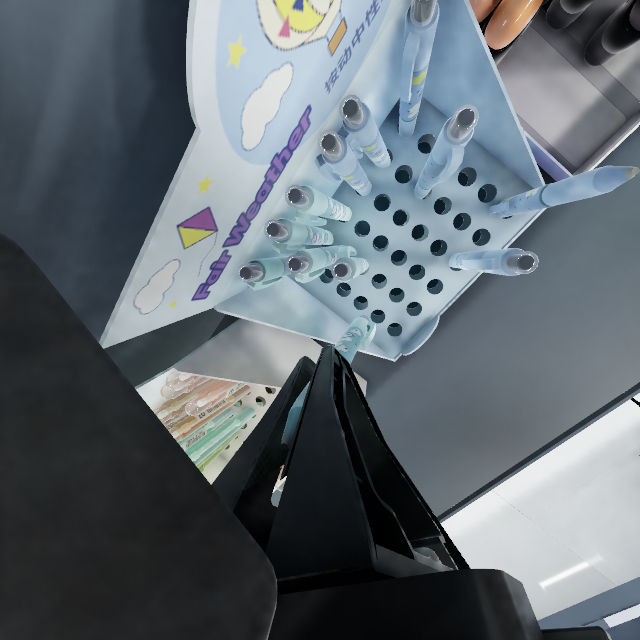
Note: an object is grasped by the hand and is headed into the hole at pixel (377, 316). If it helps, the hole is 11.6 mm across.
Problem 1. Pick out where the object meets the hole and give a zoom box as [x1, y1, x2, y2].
[310, 250, 410, 350]
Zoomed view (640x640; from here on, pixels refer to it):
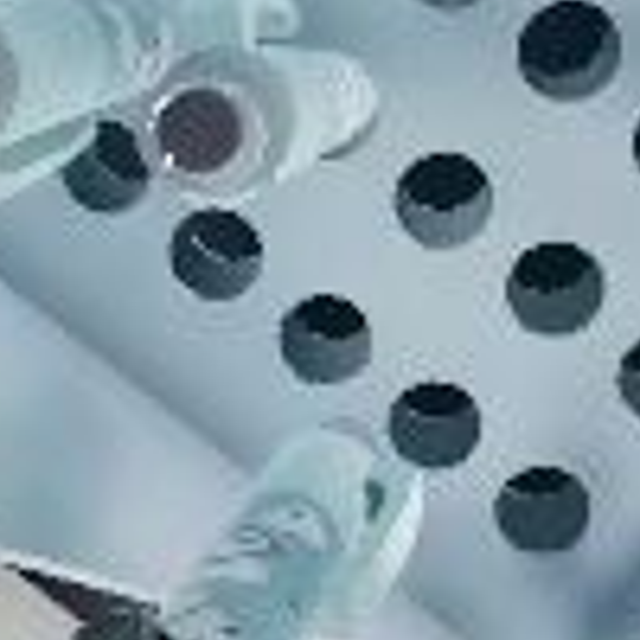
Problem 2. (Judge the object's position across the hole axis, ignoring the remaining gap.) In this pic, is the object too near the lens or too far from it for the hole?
Too near
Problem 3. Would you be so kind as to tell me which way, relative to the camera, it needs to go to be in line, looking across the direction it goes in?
Away from the camera
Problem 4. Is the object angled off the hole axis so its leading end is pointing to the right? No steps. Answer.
Yes
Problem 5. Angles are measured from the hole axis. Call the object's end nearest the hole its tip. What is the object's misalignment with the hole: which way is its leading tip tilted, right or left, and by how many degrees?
Right, 5 degrees
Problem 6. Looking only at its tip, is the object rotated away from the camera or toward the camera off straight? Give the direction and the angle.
Away from the camera, 4°
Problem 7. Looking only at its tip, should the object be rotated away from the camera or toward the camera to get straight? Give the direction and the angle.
Toward the camera, 4°
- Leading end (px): (344, 451)
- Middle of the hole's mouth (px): (434, 426)
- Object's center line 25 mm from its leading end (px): (304, 514)
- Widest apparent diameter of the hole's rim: 97 px
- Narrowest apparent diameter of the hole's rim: 90 px
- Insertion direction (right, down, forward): [0.20, -0.32, 0.93]
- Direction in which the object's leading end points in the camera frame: [0.29, -0.24, 0.93]
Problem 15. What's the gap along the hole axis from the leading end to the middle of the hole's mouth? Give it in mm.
Unclear from this far: roughly 20 to 46 mm. A closer look would settle it.
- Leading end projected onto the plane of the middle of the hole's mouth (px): (360, 373)
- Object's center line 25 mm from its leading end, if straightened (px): (326, 534)
